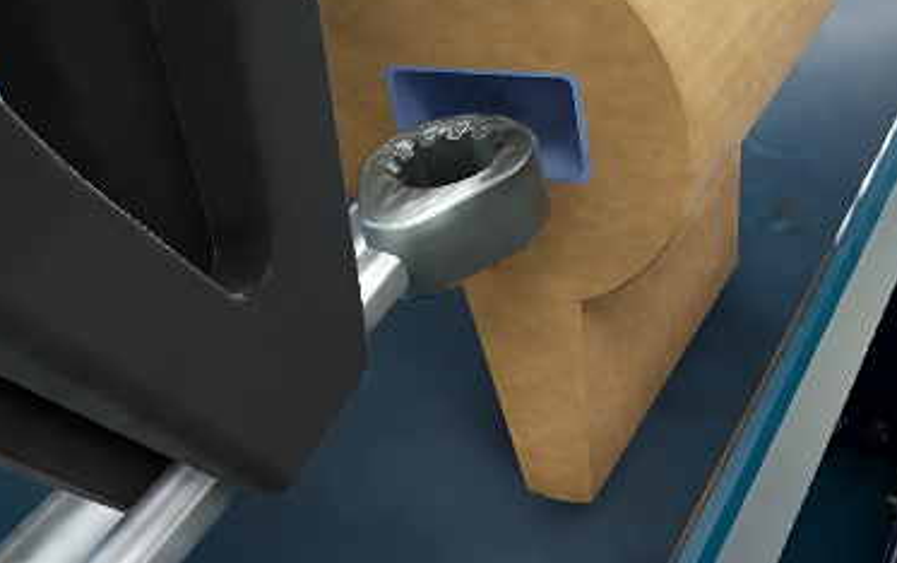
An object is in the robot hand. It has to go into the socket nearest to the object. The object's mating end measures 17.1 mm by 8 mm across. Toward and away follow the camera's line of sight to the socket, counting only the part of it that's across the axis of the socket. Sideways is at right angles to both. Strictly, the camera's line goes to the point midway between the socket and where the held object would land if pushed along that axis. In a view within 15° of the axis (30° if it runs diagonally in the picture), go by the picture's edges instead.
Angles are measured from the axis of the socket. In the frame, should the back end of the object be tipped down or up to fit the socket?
up

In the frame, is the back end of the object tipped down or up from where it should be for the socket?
down

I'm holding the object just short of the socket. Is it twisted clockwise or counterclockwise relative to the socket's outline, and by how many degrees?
Counterclockwise, 2 degrees.

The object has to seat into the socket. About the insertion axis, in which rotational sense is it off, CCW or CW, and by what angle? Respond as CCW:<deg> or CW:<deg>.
CCW:2

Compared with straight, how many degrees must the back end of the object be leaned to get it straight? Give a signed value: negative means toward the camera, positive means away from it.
-2°

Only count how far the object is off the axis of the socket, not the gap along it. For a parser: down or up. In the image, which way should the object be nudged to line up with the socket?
up

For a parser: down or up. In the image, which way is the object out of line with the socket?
down

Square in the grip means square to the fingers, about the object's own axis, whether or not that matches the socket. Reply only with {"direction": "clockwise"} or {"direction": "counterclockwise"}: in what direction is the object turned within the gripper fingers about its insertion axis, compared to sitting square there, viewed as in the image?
{"direction": "clockwise"}

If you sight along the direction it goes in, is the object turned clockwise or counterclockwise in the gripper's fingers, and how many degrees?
Clockwise, 8 degrees

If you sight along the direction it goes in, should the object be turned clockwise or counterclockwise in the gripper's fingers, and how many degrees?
Counterclockwise, 8 degrees
